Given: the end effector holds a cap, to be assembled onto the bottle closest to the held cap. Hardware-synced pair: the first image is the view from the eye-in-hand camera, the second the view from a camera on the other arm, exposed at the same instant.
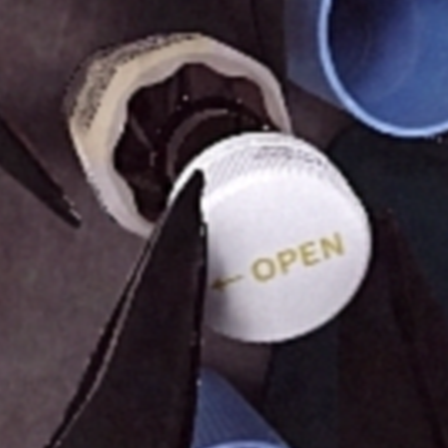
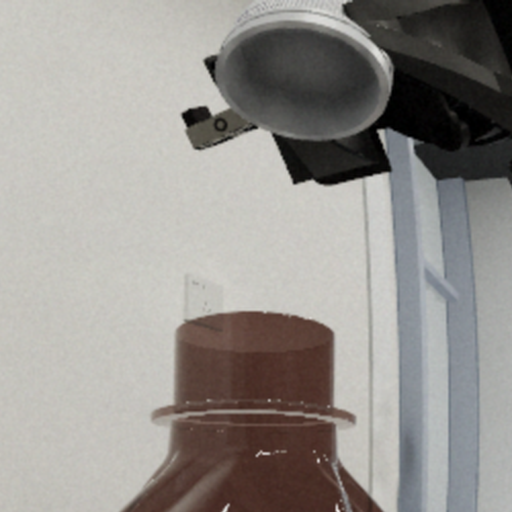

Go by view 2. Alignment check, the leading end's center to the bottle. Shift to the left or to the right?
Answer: Left
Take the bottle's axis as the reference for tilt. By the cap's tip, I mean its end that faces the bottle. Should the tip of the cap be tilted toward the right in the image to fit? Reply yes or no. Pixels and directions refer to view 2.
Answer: yes
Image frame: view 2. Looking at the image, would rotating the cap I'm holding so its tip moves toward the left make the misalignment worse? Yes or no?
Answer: Yes
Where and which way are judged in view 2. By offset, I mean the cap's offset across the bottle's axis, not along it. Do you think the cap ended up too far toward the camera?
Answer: Yes
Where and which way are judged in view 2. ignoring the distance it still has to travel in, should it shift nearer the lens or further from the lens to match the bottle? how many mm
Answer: further from the lens, 2.3 mm
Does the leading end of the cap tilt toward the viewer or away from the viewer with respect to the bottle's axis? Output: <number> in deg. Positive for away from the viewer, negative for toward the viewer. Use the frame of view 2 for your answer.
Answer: -11
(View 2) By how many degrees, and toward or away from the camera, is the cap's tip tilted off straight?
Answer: 11 degrees, toward the camera.
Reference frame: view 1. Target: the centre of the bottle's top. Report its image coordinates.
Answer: [227, 166]
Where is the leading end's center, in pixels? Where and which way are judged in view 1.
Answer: [257, 216]
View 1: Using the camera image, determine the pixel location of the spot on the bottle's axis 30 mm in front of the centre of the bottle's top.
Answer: [264, 189]
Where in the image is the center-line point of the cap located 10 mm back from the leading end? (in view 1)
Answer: [269, 245]
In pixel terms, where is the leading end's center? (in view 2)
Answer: [300, 85]
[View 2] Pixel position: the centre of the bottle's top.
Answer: [255, 333]
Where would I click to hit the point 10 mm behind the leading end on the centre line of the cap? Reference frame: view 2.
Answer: [309, 58]
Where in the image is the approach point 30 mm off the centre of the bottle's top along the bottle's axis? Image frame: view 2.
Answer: [257, 175]
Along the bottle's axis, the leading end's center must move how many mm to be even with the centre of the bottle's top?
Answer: 50.2 mm
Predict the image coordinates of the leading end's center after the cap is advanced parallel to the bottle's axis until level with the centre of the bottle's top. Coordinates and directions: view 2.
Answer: [302, 330]
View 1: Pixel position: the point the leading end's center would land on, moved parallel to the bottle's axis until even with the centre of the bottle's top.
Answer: [196, 170]
